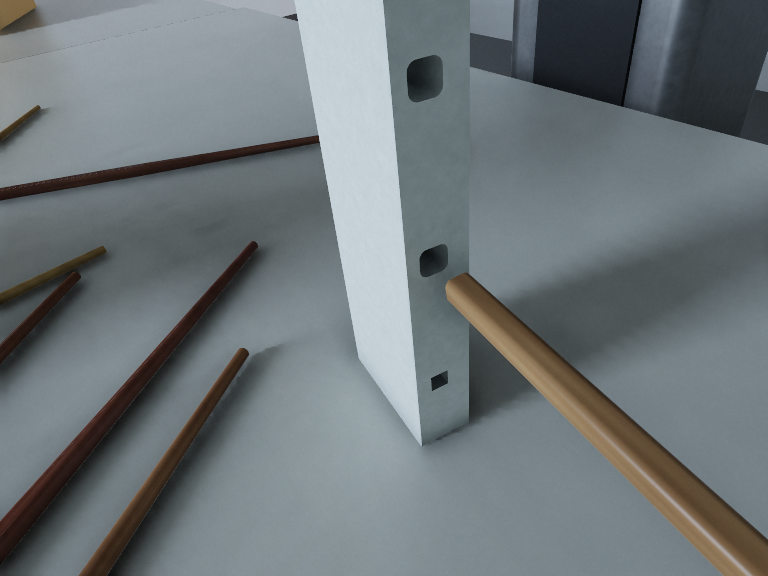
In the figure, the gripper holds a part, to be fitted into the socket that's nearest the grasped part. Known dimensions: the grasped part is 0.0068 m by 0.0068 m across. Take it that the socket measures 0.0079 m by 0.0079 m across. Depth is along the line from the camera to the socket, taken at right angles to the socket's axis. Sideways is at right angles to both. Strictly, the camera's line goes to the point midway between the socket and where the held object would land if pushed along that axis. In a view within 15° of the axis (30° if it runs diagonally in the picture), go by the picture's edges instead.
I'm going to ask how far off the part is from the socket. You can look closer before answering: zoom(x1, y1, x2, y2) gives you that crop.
zoom(410, 190, 570, 350)
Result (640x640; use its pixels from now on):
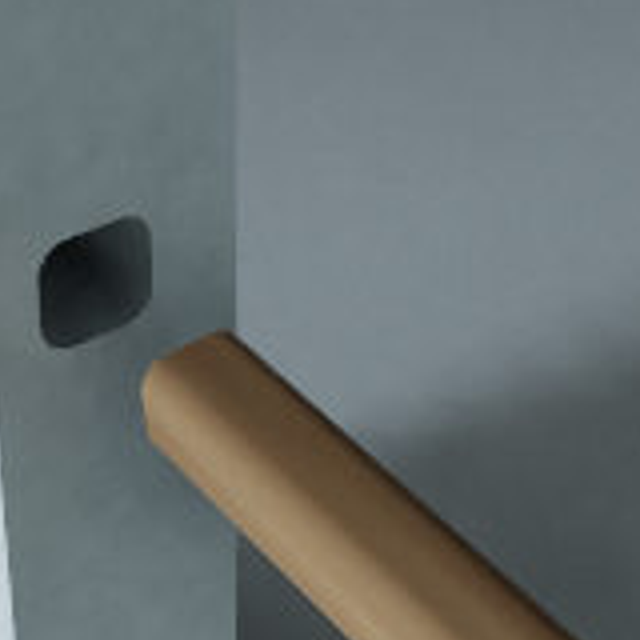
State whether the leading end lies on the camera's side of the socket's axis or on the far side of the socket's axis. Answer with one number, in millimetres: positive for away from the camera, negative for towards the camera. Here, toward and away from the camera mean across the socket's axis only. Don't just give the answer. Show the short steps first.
Leading end at [186, 381], socket at [95, 283]
Gap along the axis ≈ 7.1 mm
Pushed straight in, it lands at [120, 322]
Its miss has a component of 44.0 px away from the camera
Scale that way ≈ 11.44 px/mm
Offset = 44.0 / 11.44 = 3.8 mm
Answer: +3.8
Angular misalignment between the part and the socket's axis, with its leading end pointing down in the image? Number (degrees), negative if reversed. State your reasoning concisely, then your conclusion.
Leading end at [186, 381]
10 mm back along its center line: [285, 475]
If it were straight, that would be at [288, 473]
The difference has a component of 2.7 px down in the image
At about 18.14 px/mm, that's 2.7 / 18.14 = 0.1 mm
Its back end leans asin(0.1 / 10) = 1° that way, so its leading end points up in the image
Answer: -1
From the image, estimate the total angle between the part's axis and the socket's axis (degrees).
1 degree
